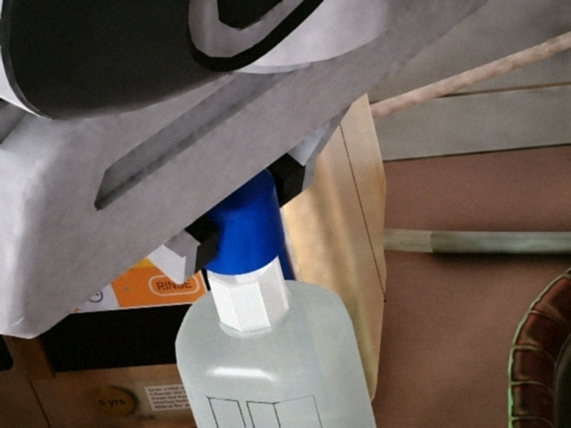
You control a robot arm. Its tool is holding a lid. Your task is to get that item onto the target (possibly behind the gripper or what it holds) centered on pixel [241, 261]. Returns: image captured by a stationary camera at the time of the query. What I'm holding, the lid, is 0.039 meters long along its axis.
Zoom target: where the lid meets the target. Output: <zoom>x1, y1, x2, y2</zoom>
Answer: <zoom>170, 150, 320, 300</zoom>
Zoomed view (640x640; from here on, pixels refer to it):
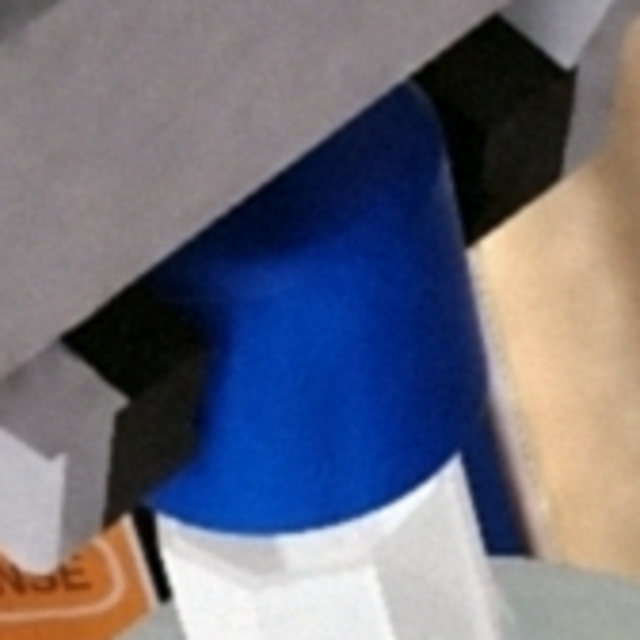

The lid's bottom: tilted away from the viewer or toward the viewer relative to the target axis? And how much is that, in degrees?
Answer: 0.1° toward

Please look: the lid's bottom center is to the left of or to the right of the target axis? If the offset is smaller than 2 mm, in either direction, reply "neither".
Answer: neither

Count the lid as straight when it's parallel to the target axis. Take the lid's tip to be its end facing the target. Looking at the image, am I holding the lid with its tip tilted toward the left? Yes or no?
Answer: Yes

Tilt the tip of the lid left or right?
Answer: Right

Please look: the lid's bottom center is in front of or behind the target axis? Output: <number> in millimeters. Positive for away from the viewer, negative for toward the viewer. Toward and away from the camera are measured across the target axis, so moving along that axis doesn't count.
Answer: 4.0

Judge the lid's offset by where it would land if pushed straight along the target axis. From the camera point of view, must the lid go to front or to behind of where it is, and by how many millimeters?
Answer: To front, 4.0 mm
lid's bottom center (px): (295,406)
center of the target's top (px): (304,476)
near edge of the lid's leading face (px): (331,533)
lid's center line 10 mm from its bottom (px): (272,304)
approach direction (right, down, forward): [0.19, 0.74, 0.64]
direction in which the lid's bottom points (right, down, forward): [0.15, 0.75, 0.64]
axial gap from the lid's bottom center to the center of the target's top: 3.3 mm
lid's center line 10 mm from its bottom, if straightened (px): (267,305)
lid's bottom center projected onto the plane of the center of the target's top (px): (305,439)
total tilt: 2.4°
